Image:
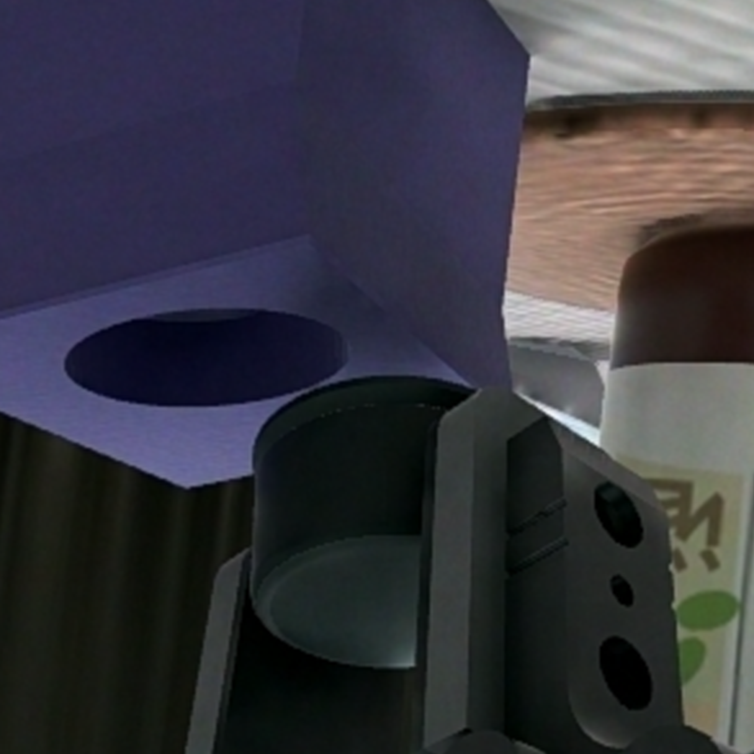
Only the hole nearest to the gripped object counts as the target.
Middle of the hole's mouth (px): (210, 362)
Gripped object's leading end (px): (393, 460)
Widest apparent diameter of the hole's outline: 287 px
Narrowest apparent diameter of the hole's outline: 98 px
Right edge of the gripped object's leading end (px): (533, 459)
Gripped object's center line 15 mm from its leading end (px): (395, 584)
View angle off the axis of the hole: 69.9°
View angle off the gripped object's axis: 56.0°
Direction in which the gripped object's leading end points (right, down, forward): [-0.03, -0.84, 0.54]
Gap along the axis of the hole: 13.2 mm
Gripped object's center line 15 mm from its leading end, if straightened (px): (408, 599)
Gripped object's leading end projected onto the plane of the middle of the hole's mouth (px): (381, 343)
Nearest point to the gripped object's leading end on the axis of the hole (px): (218, 479)
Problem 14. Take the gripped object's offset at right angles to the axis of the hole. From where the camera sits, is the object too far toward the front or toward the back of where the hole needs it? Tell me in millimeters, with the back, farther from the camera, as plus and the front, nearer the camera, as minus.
-1.7 mm
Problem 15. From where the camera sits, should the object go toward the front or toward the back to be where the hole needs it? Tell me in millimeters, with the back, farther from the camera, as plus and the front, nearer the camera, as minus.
+1.7 mm
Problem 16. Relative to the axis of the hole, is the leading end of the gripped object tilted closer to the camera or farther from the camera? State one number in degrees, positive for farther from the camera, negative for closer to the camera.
18.1
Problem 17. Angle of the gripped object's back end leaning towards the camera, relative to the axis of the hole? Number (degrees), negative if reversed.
18.1
